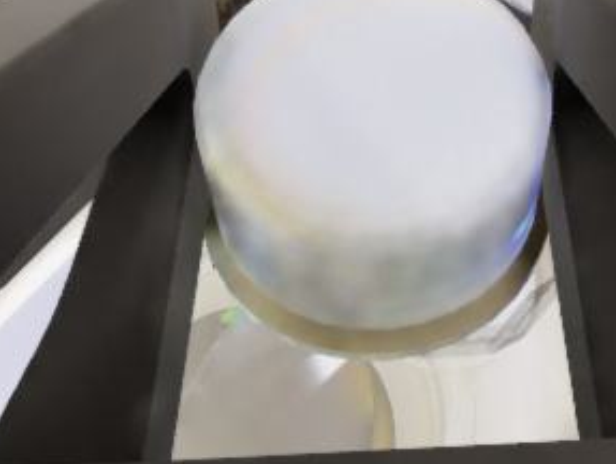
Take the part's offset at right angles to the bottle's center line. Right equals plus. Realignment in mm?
17.7 mm

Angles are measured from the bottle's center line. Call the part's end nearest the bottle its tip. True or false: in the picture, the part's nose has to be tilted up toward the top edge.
True

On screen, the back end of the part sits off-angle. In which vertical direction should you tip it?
Down

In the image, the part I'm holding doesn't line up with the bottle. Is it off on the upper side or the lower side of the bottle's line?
lower

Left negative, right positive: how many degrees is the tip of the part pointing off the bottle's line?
12°
